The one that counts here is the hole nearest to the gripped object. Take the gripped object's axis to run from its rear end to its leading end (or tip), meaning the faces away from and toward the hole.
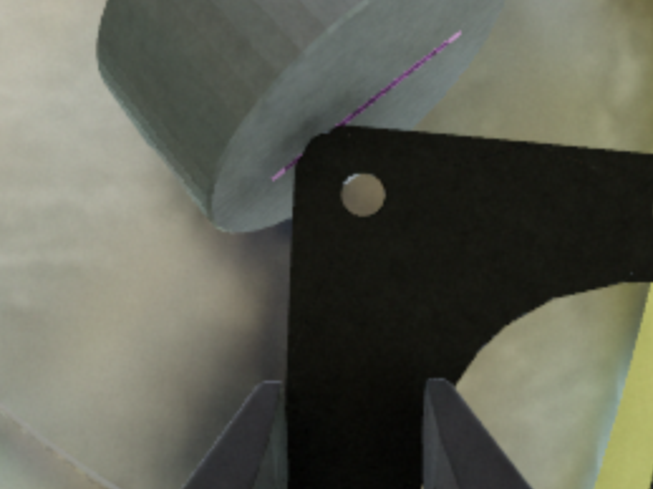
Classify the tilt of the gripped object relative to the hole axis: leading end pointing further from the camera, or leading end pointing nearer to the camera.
Nearer

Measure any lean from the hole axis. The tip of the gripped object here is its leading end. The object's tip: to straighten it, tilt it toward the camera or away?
Away, by 7°.

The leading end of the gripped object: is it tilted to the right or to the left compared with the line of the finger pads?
Left

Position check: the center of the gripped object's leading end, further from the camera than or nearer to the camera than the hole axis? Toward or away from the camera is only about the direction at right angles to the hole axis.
Nearer

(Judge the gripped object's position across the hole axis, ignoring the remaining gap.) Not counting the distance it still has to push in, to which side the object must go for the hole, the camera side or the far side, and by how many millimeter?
To the far side, 15.2 mm.
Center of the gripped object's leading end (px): [311, 137]
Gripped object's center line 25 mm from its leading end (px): [425, 263]
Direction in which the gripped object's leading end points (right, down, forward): [-0.66, -0.73, 0.17]
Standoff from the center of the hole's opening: 3.0 mm
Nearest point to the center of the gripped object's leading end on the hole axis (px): [381, 114]
